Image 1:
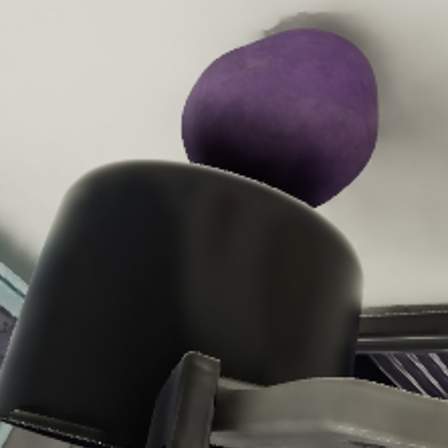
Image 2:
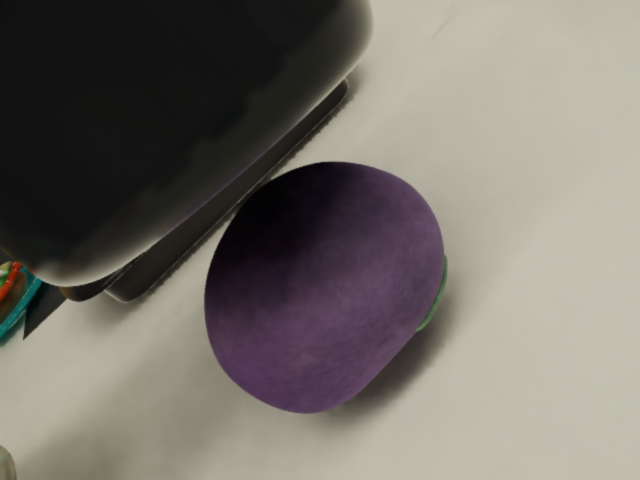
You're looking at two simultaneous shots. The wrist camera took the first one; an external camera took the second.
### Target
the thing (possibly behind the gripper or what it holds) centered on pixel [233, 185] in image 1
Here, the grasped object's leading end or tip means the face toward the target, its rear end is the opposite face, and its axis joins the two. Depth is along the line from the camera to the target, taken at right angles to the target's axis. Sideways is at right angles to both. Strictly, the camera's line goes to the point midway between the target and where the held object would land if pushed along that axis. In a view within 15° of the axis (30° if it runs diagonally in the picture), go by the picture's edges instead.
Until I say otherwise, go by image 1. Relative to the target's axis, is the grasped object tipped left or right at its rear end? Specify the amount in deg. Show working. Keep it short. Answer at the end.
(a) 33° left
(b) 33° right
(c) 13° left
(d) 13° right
Leading end at (217, 222)
50 mm back along its center line: (177, 361)
If it were straight, that would be at (149, 343)
The difference has a component of 33.8 px right
At about 3.11 px/mm, that's 33.8 / 3.11 = 10.9 mm
Its rear end leans asin(10.9 / 50) = 13° that way, so its leading end points left
Final answer: d

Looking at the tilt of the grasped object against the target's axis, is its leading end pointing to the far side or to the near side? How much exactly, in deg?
10° to the near side

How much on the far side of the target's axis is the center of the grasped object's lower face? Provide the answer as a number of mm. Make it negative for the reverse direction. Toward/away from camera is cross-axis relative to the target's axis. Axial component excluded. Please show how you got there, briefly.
Image 1: leading end at (217, 222), target at (233, 185)
Image 2: leading end at (233, 160), target at (262, 205)
Let g be the gap along the axis, d the offset away from image 1's camera, and s the offset to the right in image 1
s ≈ 1.5 mm
In image 1 it looks 14.0 mm out along the axis: 0.83 g + 0.56 d = 14.0
In image 2 it looks 2.8 mm across the axis (right is positive): 0.86 d - 0.52 s = 2.8
Solving: g = 14.1 mm, d = 4.2 mm
Final answer: 4.2
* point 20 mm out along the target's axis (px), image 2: (213, 154)
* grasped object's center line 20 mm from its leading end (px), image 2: (181, 100)
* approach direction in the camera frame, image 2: [0.56, 0.62, 0.55]
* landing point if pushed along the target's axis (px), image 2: (265, 195)
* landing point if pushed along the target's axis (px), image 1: (234, 193)

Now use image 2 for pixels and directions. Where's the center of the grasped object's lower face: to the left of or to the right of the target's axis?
right

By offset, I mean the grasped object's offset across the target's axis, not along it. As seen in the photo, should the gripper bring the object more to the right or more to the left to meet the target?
It should bring it more to the left.
